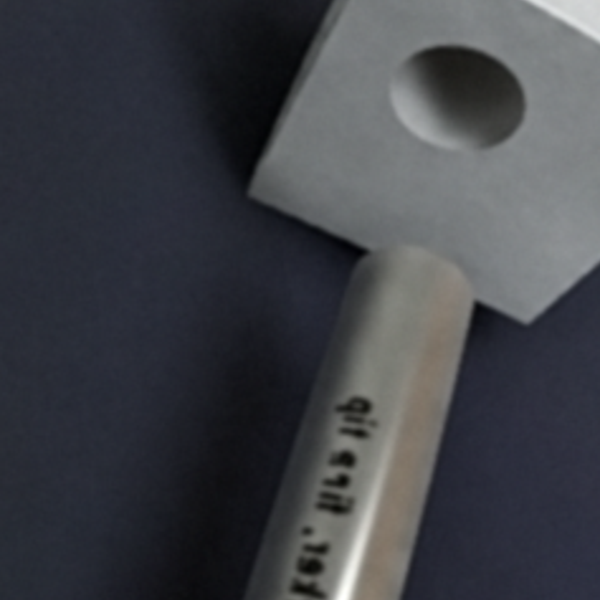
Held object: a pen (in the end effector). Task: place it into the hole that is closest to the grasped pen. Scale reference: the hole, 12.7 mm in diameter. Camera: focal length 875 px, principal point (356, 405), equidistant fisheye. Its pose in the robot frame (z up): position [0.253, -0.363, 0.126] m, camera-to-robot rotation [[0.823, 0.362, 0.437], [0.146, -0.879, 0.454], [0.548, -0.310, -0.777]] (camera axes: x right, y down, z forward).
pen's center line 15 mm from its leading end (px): (373, 425)
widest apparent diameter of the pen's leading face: 123 px
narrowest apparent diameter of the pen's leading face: 75 px
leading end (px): (415, 279)
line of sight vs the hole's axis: 40°
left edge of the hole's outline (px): (390, 85)
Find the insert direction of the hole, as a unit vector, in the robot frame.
[0.09, 1.00, 0.00]
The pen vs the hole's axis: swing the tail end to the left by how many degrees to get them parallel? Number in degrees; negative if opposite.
-2
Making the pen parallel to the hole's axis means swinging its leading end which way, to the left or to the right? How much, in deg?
2° left
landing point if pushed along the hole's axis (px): (445, 156)
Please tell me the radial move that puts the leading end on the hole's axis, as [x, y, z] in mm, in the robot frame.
[-3.7, 0.3, 6.5]
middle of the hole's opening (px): (457, 100)
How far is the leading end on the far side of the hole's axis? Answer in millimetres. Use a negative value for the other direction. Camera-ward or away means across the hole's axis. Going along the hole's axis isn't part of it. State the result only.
+7
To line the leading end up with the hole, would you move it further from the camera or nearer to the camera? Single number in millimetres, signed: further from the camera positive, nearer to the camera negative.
-7
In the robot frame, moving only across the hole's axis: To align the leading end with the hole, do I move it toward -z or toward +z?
+z
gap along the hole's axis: 16 mm
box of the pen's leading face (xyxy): [356, 238, 476, 318]
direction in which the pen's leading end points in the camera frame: [0.26, -0.84, 0.48]
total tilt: 2°
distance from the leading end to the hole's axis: 7 mm
